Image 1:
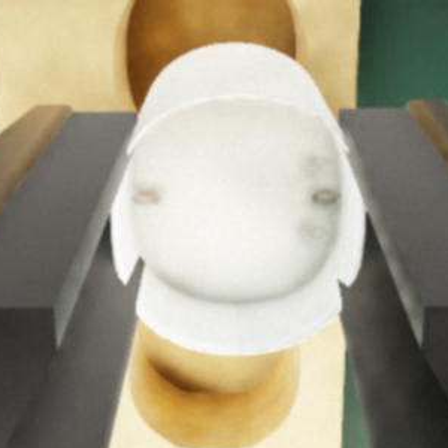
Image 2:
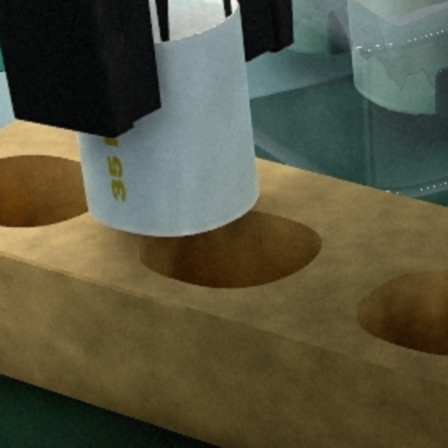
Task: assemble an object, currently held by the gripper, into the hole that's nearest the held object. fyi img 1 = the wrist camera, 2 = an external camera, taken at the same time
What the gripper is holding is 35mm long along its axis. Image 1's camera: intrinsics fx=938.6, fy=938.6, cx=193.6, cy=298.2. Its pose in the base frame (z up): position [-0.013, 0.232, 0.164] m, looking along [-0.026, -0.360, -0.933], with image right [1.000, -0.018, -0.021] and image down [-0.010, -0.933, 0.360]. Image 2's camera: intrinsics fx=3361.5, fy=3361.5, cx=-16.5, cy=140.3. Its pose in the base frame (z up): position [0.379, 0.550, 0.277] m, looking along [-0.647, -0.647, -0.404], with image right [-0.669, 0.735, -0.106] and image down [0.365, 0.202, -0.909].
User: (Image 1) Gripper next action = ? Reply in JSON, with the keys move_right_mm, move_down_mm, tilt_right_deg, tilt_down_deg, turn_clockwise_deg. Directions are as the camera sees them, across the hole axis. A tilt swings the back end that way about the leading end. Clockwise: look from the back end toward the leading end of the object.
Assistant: {"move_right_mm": -3.3, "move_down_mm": -9.0, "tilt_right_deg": 0, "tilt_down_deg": -3, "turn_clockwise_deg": 0}
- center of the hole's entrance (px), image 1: (210, 78)
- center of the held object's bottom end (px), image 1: (232, 150)
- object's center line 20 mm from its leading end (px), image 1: (235, 192)
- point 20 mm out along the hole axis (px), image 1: (209, 100)
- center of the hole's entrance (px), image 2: (228, 247)
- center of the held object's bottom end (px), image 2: (172, 205)
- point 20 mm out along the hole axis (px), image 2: (218, 140)
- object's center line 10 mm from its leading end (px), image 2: (165, 152)
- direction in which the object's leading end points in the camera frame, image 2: [0.14, 0.92, 0.37]
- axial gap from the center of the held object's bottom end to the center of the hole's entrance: 7.0 mm
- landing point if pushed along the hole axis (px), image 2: (175, 242)
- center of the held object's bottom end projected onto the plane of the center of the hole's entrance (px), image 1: (232, 139)
